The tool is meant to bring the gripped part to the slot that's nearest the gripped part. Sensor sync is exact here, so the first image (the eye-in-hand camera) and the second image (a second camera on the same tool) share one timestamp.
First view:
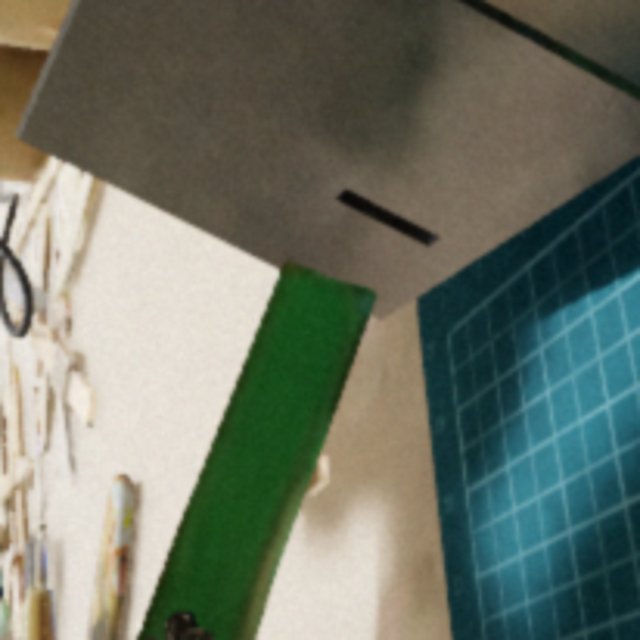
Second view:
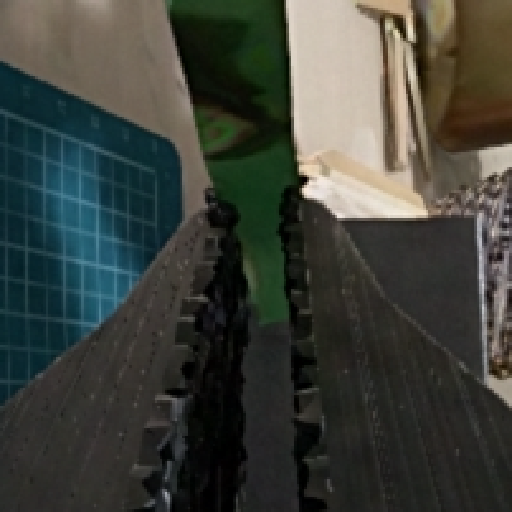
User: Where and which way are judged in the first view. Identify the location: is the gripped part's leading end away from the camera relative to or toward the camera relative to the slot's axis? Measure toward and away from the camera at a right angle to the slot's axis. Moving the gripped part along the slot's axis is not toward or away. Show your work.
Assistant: The first view: leading end at (330, 276), slot at (387, 218)
The second view: leading end at (286, 315), slot at (273, 342)
Let g be the gap along the axis, d the offset away from the first view's camera, and s the offset to the right in the first view
s ≈ -3.2 mm
In the first view it looks 7.0 mm out along the axis: 0.88 g + 0.47 d + 0.01 s = 7.0
In the second view it looks 3.6 mm out along the axis: 0.22 g + 0.97 d - 0.01 s = 3.6
Solving: g = 6.9 mm, d = 2.1 mm
Answer: away
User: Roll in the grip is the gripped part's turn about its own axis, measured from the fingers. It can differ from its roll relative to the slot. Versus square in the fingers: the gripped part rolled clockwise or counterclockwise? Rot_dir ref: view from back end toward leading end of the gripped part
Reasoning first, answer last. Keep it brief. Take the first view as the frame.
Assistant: Across its leading end, its midline runs from (285, 258) to (376, 294)
Square in the fingers, that would run from (286, 255) to (374, 297)
So it's rolled about 9° counterclockwise
Answer: counterclockwise
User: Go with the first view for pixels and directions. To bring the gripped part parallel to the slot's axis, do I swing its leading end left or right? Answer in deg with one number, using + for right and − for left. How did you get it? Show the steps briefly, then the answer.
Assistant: Leading end at (330, 276)
30 mm back along its center line: (220, 575)
If it were straight, that would be at (221, 575)
The difference has a component of 0.5 px left
At about 11.68 px/mm, that's 0.5 / 11.68 = 0.0 mm
Its back end leans asin(0.0 / 30) = 0° that way
Answer: 0
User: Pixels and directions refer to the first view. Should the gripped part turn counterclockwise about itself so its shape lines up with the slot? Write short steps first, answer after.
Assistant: Across its leading end, its midline runs from (285, 258) to (376, 294)
Matched to the slot, that would run from (287, 254) to (373, 297)
So it's rolled about 11° counterclockwise
Answer: no
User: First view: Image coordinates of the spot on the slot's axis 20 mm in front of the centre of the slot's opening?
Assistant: (321, 405)
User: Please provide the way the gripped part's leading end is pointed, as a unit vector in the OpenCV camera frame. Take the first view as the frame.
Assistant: [0.35, -0.85, 0.40]
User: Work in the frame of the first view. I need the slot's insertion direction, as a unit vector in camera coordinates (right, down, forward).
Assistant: [0.34, -0.84, 0.41]
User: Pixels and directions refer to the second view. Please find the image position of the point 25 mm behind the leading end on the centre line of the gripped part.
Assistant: (277, 269)
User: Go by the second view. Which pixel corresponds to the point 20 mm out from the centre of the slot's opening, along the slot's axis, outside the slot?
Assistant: (265, 313)
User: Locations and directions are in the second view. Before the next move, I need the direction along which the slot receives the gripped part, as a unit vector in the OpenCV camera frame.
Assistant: [0.05, 0.29, 0.96]
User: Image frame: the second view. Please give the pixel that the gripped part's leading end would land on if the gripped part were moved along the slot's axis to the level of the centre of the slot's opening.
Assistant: (288, 325)
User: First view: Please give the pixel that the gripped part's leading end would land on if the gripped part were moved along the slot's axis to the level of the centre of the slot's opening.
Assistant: (352, 216)
